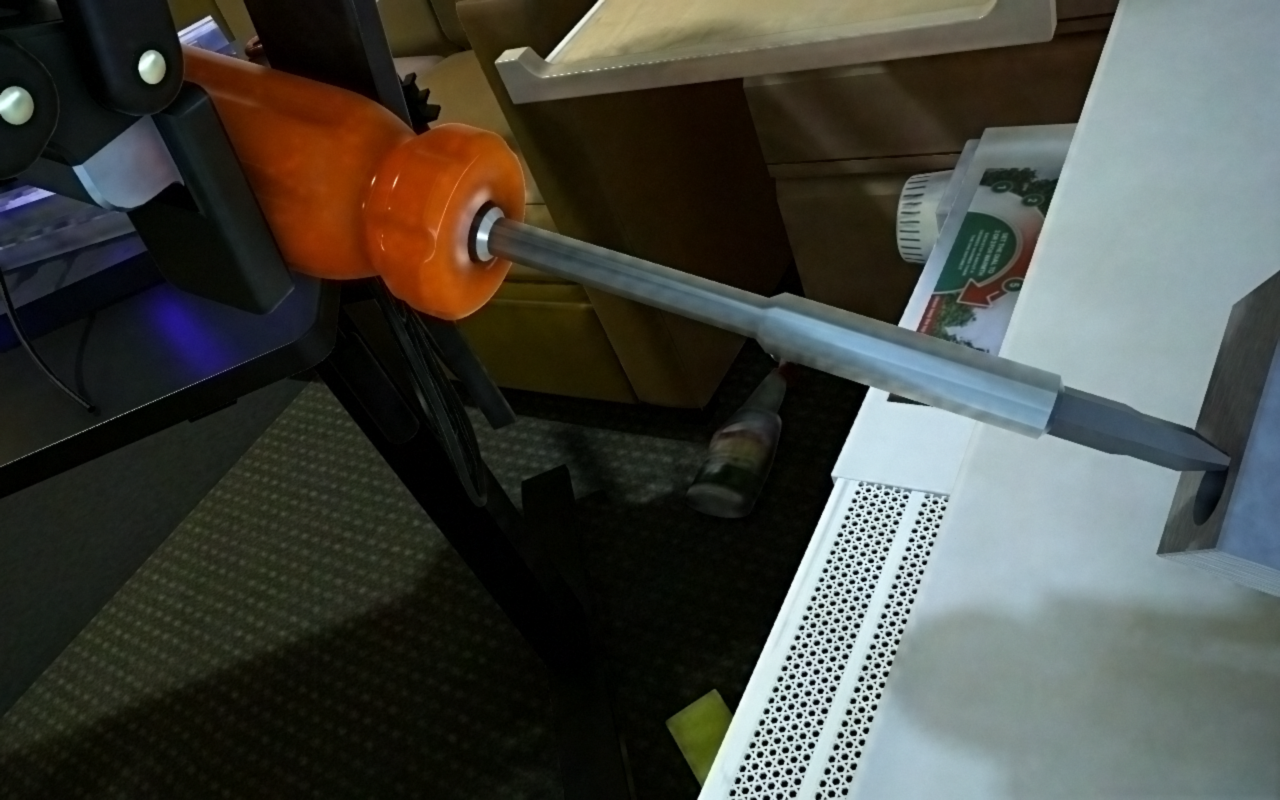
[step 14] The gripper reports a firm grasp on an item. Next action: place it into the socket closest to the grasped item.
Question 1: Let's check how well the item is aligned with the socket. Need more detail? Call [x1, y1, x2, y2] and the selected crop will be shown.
[910, 310, 1280, 680]
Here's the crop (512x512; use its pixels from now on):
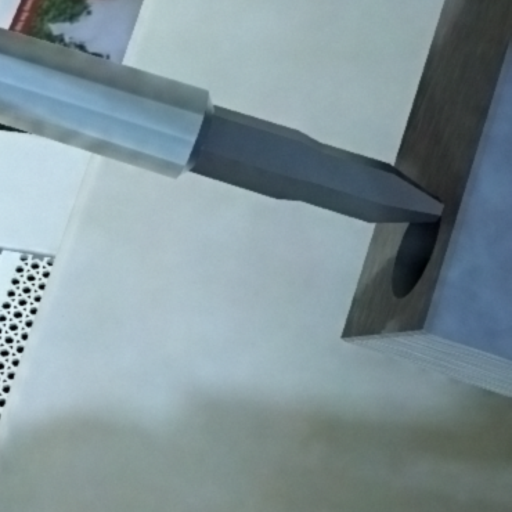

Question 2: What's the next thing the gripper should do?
Move the item 3.7 mm down in the image and 7.6 mm away from the camera. Then slide it straight in.
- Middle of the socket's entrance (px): (416, 247)
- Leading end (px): (438, 211)
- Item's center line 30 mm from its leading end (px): (102, 106)
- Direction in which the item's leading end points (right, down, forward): [0.91, 0.32, -0.27]
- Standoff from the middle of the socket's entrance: 1.4 mm
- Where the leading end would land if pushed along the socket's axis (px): (455, 216)
